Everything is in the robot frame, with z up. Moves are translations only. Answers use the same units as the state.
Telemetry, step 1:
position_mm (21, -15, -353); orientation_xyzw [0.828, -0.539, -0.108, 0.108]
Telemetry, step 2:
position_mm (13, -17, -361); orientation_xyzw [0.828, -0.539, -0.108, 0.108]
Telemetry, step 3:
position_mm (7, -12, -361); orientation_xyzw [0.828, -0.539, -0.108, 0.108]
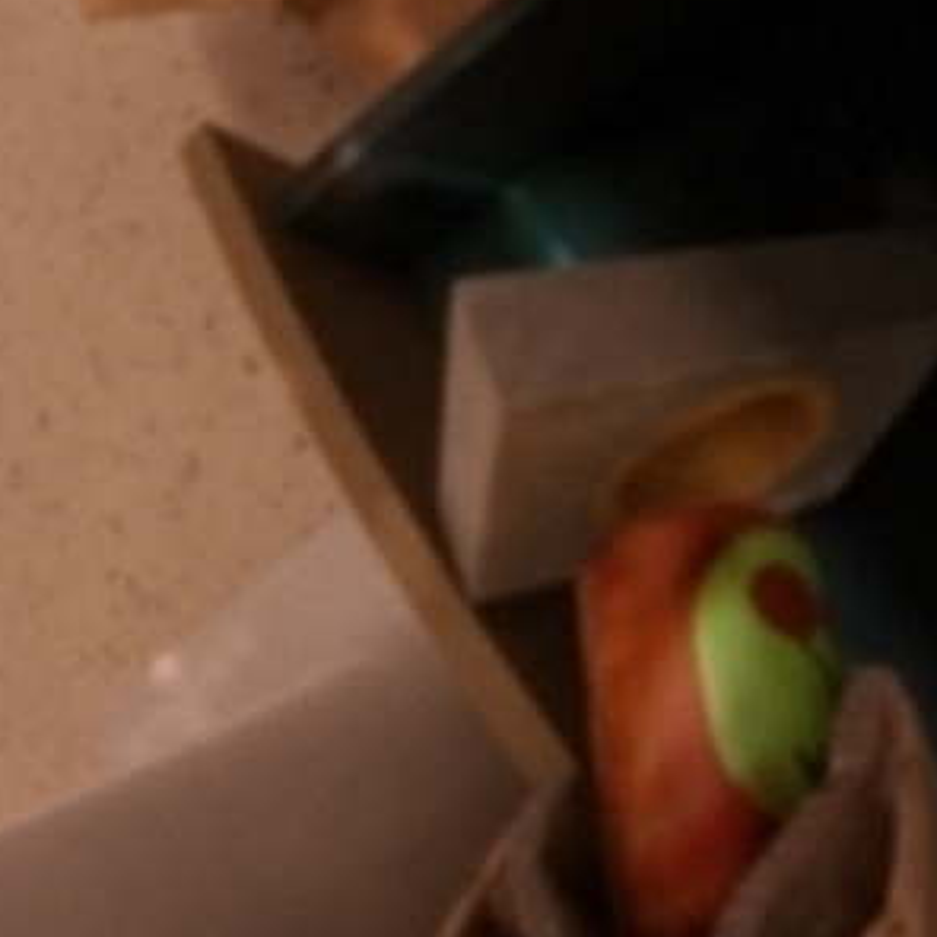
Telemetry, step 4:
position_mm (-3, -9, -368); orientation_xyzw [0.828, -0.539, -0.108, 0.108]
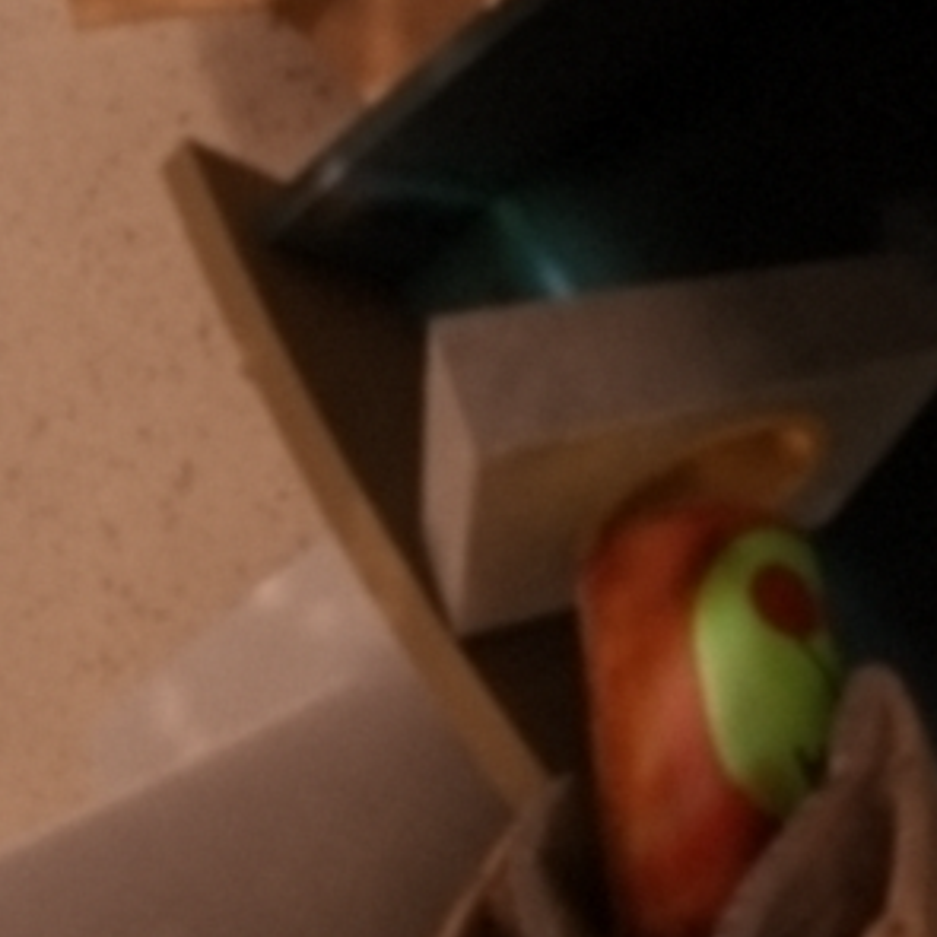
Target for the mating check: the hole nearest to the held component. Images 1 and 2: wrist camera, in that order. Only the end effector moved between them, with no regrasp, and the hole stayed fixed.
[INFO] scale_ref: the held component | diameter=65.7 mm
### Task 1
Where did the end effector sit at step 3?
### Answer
(7, -12, -361)
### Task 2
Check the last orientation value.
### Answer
[0.828, -0.539, -0.108, 0.108]
